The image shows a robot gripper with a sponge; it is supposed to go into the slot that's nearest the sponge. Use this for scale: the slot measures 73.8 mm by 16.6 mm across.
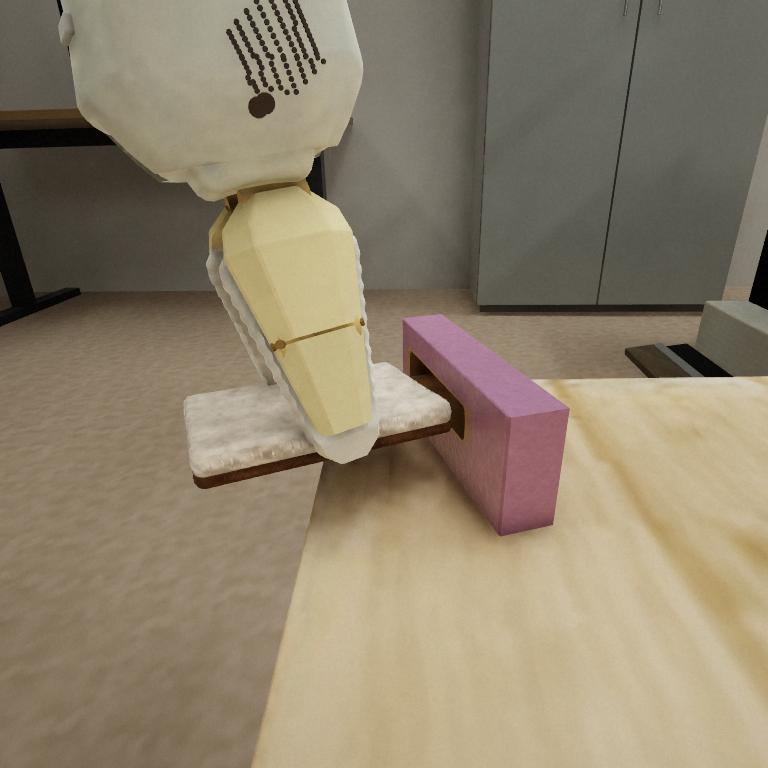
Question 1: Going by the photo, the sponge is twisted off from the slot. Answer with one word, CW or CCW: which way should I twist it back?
CW

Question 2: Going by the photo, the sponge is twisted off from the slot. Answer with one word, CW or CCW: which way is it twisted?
CCW

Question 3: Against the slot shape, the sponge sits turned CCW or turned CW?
CCW

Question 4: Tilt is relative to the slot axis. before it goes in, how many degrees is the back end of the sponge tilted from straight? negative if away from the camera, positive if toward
+6.8°

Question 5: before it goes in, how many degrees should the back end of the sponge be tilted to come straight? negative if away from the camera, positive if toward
-6.8°

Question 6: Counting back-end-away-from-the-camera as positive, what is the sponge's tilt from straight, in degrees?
-6.8 degrees

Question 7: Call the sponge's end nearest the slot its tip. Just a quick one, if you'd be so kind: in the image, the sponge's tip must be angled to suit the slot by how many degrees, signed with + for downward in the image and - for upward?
+3.0°
